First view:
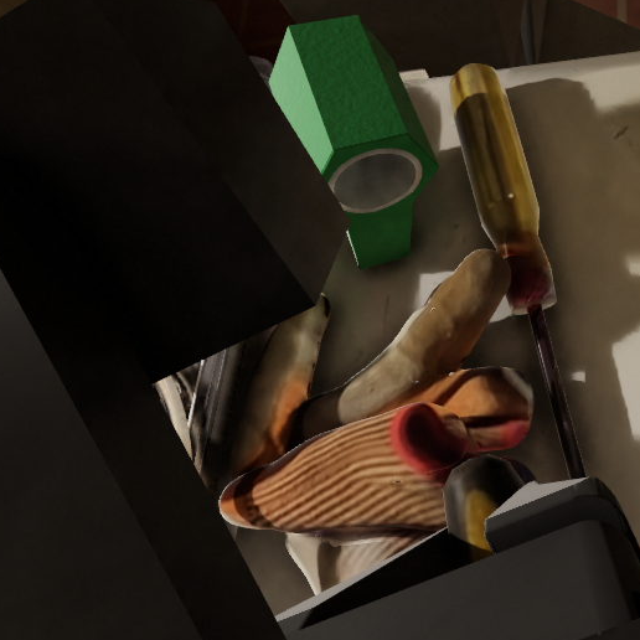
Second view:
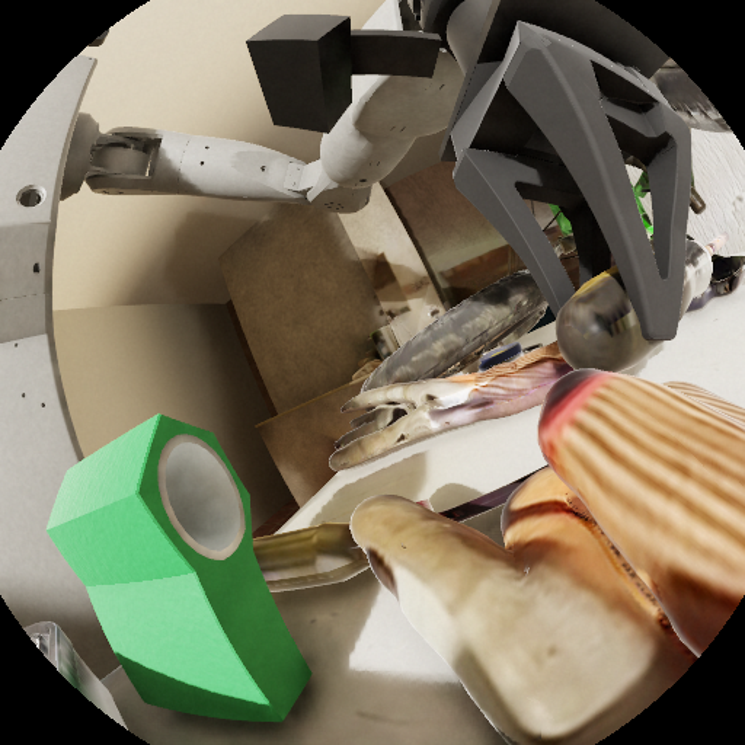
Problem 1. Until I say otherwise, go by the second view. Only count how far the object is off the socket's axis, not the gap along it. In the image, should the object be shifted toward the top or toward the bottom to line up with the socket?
Toward the top
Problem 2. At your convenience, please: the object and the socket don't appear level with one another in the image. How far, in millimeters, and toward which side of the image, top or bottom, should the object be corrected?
Toward the top, 5.4 mm
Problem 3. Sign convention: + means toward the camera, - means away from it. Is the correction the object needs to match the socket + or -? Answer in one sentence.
The correction is -.
